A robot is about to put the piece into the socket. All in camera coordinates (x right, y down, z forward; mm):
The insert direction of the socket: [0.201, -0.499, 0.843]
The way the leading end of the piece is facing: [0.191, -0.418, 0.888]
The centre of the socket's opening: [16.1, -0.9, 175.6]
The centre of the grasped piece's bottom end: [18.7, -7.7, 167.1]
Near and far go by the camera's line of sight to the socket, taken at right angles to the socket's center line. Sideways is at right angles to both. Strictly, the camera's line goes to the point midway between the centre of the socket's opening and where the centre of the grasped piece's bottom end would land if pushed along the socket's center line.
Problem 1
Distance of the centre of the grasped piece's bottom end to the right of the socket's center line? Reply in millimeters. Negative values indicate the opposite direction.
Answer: 1.7
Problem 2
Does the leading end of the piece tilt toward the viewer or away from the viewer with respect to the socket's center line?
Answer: away
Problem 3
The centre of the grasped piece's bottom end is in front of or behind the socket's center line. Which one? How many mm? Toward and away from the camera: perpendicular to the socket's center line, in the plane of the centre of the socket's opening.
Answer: in front, 10.6 mm
